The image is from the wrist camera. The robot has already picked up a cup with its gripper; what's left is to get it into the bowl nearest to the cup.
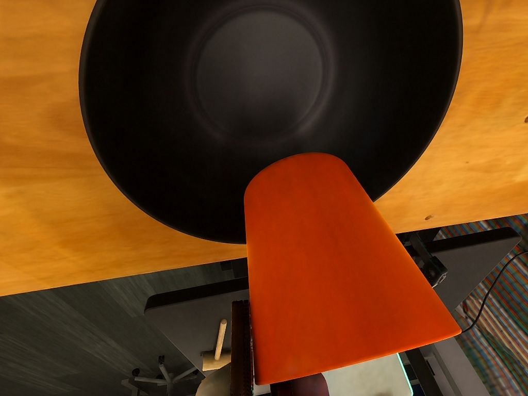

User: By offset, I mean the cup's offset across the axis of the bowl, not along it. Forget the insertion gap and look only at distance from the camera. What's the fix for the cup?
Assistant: Move it toward the camera.
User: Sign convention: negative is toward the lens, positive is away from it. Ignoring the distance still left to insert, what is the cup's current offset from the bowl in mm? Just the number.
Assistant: 25.5
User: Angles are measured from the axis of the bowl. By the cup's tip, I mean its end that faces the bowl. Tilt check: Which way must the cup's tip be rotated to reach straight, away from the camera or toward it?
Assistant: The tip must be rotated 13° away from the camera.
